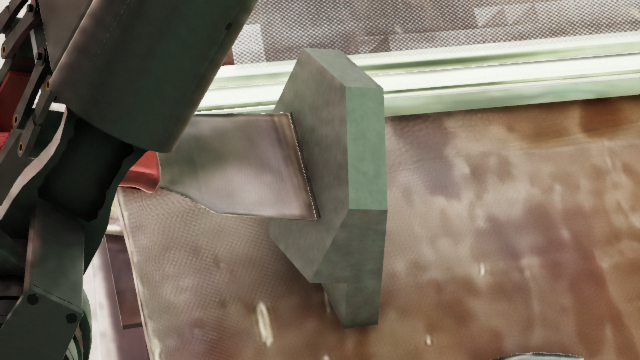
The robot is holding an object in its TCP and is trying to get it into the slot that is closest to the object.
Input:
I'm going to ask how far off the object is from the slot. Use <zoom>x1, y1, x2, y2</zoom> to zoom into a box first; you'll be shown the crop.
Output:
<zoom>80, 70, 340, 330</zoom>
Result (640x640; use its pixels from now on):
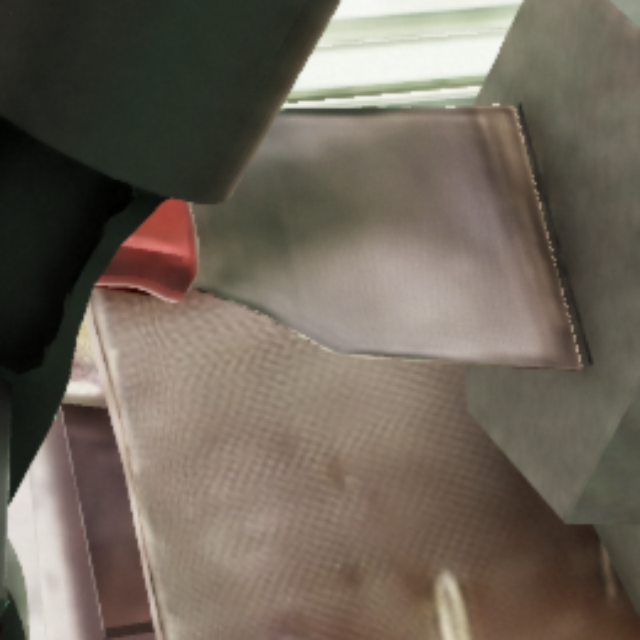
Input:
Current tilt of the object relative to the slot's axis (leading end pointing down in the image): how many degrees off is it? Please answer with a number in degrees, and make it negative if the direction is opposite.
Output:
-1
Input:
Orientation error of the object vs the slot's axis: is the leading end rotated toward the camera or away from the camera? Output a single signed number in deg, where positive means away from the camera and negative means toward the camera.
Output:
0
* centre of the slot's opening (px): [554, 232]
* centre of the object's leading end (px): [548, 236]
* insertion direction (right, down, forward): [0.92, 0.03, 0.39]
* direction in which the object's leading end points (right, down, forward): [0.92, 0.02, 0.38]
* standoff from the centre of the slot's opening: 1 mm
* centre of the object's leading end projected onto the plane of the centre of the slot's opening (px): [550, 236]
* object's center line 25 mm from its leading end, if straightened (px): [454, 233]
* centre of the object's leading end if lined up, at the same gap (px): [552, 232]
